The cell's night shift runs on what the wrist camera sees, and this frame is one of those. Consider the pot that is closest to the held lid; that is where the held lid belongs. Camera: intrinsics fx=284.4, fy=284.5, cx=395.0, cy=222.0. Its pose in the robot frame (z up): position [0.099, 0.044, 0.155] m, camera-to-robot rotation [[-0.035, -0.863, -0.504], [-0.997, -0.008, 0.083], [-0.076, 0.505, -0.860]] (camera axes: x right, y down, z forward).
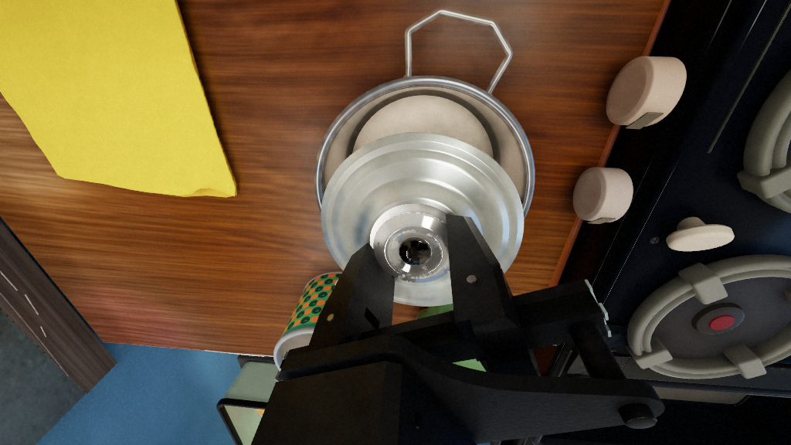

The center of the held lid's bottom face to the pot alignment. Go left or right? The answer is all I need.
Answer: Right

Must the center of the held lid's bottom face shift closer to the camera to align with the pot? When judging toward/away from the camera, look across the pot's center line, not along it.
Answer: Yes

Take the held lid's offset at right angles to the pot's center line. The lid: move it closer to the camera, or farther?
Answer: Closer

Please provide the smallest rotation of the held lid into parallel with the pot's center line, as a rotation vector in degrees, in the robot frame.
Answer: [4, 0, 0]

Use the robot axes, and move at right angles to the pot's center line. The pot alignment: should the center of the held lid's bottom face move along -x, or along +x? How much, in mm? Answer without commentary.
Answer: 14.7 mm +x

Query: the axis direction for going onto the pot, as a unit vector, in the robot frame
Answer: [0.00, 0.00, -1.00]

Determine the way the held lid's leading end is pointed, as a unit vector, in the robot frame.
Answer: [0.00, -0.06, -1.00]

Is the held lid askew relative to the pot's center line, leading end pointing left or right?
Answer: Right

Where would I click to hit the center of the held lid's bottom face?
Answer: [417, 232]

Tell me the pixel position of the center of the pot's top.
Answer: [420, 197]

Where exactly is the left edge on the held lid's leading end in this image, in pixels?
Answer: [323, 228]

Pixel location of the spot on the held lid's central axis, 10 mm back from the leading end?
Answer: [415, 244]

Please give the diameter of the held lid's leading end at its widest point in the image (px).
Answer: 201

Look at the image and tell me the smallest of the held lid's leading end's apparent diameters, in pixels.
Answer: 172

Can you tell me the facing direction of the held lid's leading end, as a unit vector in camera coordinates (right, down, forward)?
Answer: [0.14, -0.50, 0.85]

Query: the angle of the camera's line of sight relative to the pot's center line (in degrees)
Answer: 25.4

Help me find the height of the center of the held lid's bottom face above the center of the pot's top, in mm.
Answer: 6.3

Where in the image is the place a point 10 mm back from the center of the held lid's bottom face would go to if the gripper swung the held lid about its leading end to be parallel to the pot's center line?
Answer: [417, 244]

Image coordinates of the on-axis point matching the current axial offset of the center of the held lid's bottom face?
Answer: [420, 203]

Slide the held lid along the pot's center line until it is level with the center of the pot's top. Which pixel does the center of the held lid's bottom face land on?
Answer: [417, 225]
